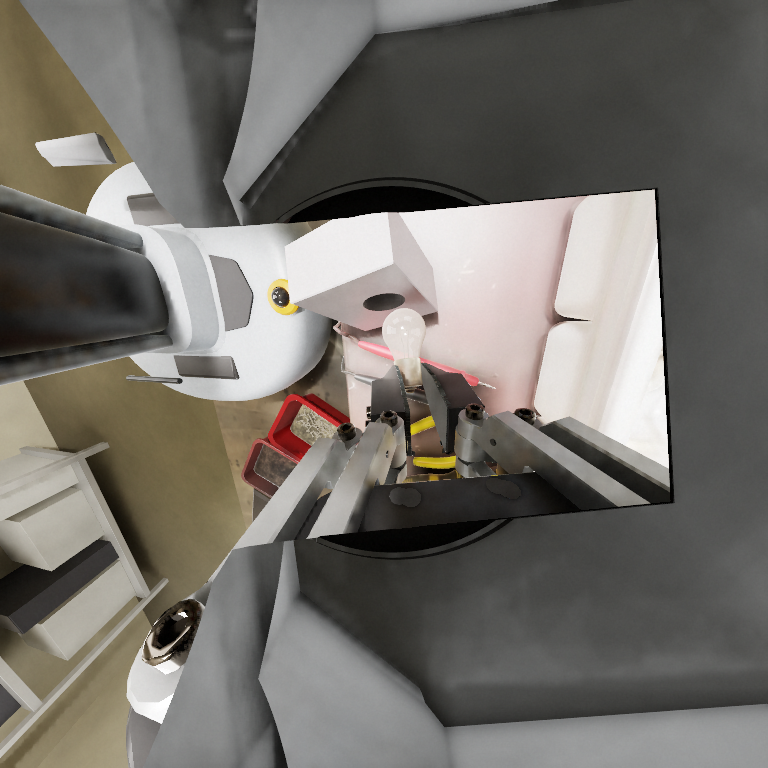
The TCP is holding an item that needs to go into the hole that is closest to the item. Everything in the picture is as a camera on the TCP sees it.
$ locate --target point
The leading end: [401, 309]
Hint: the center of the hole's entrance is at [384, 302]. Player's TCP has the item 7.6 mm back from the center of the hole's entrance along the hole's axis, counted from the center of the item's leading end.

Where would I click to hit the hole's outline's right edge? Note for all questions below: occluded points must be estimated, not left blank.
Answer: [405, 299]
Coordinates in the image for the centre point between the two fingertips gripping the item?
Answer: [407, 367]
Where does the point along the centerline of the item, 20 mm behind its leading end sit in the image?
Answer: [405, 343]
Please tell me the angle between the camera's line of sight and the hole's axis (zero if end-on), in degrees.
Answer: 68
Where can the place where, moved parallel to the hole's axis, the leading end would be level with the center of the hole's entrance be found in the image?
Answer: [400, 297]
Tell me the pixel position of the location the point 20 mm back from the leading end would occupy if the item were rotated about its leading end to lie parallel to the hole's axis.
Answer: [405, 343]
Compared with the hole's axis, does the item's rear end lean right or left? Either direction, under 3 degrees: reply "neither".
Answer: neither
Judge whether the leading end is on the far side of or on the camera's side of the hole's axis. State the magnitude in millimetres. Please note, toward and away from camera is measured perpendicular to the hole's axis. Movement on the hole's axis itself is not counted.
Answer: 5.1 mm to the camera's side
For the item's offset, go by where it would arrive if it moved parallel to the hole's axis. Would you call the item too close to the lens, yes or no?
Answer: Yes
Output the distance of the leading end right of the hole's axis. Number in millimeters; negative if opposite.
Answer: 9.8
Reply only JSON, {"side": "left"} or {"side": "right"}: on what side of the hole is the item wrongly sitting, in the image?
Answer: {"side": "right"}
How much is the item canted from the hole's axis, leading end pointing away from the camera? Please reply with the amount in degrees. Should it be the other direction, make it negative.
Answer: 0
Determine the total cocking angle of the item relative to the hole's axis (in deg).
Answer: 1
